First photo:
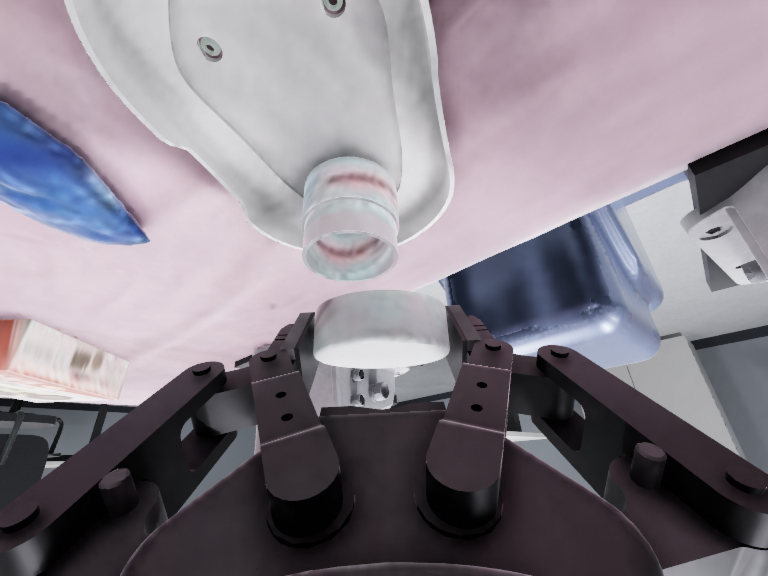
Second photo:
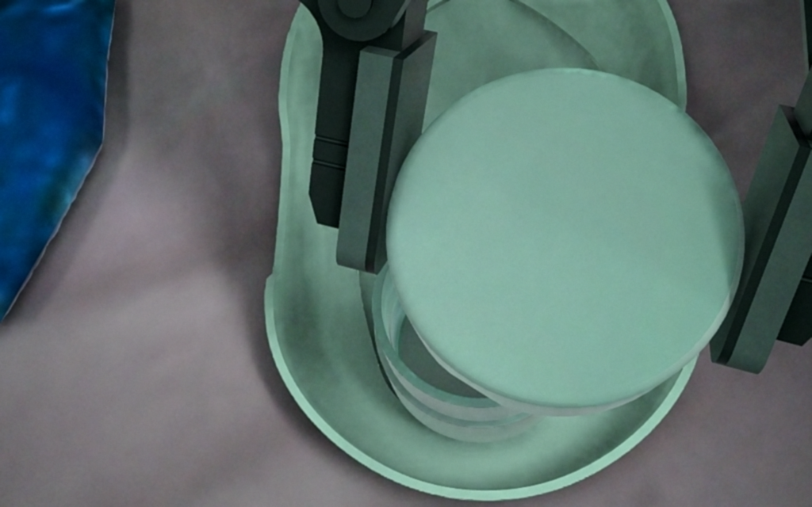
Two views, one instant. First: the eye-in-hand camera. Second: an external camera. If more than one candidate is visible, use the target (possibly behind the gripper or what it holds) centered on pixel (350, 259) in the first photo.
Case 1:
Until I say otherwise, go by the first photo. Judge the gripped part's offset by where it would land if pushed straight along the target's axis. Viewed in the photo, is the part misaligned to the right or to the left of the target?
Right

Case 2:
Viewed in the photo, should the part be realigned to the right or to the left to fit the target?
Left

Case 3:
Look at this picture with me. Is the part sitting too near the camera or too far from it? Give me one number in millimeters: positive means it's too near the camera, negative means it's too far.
+3.3 mm

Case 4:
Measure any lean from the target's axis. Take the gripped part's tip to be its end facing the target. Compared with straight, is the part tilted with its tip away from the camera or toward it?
It's tilted with its tip toward the camera.

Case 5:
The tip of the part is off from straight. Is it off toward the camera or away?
toward
